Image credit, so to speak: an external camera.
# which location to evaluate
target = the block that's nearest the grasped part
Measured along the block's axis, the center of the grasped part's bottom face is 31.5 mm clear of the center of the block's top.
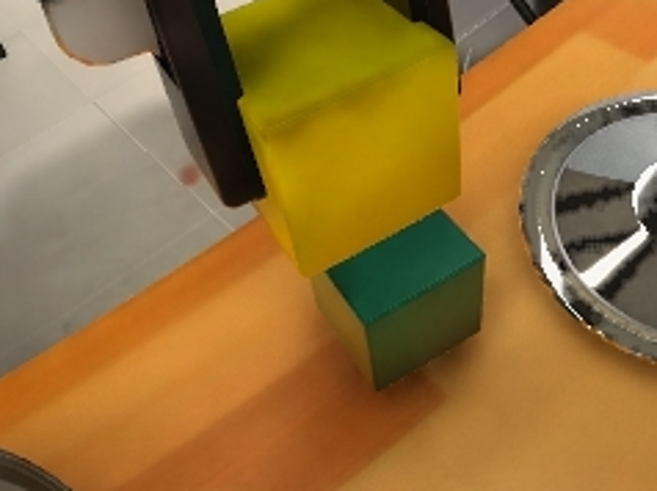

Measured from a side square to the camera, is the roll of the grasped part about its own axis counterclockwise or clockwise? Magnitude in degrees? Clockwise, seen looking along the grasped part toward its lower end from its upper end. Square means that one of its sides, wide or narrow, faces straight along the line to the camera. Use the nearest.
22.0° counterclockwise

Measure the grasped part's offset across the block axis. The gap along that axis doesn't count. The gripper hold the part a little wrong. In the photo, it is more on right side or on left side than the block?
Left side

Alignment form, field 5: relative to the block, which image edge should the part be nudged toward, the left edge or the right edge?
Right edge

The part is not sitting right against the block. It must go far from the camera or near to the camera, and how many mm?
Far from the camera, by 11.2 mm.

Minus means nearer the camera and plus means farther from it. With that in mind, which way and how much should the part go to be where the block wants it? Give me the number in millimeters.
+11.2 mm

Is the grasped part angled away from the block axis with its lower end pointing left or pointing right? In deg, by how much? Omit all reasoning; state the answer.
0.8° right

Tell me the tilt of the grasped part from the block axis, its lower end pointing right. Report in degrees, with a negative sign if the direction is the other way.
0.8
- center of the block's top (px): (388, 242)
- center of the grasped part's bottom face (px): (337, 181)
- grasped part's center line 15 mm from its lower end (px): (324, 111)
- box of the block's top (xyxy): [293, 171, 489, 326]
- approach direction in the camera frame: [0.17, 0.79, 0.59]
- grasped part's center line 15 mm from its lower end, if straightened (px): (325, 112)
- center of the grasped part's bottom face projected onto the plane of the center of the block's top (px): (356, 290)
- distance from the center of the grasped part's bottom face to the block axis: 13.6 mm
